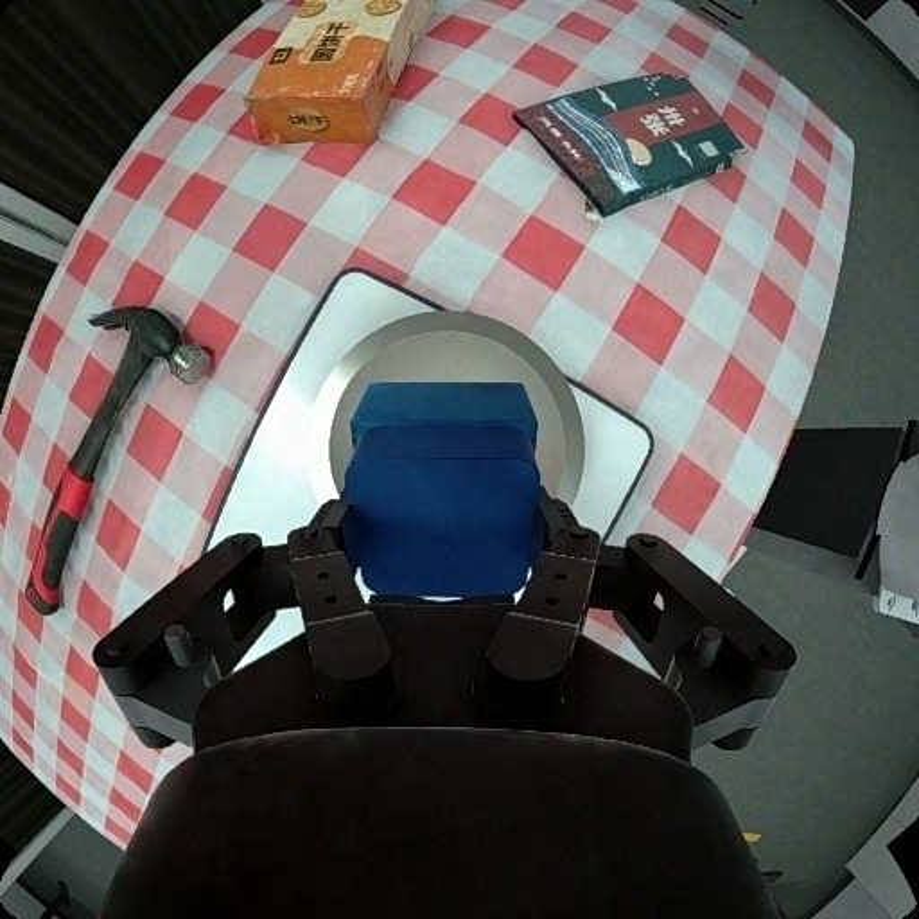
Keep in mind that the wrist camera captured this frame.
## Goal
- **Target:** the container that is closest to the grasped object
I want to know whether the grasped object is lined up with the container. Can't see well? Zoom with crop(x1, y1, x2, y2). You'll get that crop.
crop(120, 210, 600, 690)
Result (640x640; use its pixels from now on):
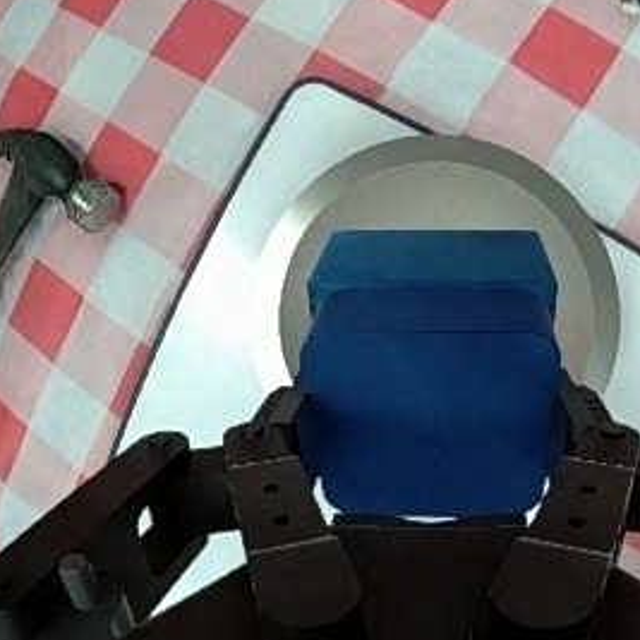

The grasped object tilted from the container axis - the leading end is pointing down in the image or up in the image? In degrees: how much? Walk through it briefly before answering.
Leading end at (435, 319)
50 mm back along its center line: (432, 415)
If it were straight, that would be at (433, 325)
The difference has a component of 93.3 px down in the image
At about 4.0 px/mm, that's 93.3 / 4.0 = 23.3 mm
Its rear end leans asin(23.3 / 50) = 28° that way, so its leading end points up in the image
So: 28° up

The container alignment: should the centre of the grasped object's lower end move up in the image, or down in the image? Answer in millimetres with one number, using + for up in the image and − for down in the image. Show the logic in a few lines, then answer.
Leading end at (435, 319), container at (435, 320)
Gap along the axis ≈ 17.2 mm
Pushed straight in, it lands at (436, 318)
Its miss has a component of 1.7 px up in the image
Scale that way ≈ 2.81 px/mm
Offset = 1.7 / 2.81 = 0.6 mm
So: -0.6

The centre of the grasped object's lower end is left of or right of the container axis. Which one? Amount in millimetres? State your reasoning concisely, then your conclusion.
Leading end at (435, 319), container at (435, 320)
Gap along the axis ≈ 17.2 mm
Pushed straight in, it lands at (436, 318)
Its miss has a component of 0.7 px right
Scale that way ≈ 2.81 px/mm
Offset = 0.7 / 2.81 = 0.2 mm
So: 0.2 mm right

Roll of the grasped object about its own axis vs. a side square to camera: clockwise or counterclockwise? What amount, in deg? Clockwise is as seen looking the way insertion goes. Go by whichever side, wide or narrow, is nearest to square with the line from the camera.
2° counterclockwise

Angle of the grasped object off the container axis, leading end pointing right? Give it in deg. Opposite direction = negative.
1

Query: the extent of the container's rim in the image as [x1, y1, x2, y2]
[278, 162, 592, 476]

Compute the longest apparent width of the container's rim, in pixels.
316

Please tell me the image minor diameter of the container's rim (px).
311

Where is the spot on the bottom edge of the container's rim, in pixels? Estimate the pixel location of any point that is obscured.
(435, 477)

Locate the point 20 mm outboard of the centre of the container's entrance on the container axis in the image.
(434, 322)

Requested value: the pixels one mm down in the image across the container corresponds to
2.8

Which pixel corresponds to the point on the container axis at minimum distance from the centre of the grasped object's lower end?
(434, 321)

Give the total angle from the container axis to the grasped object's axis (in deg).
28
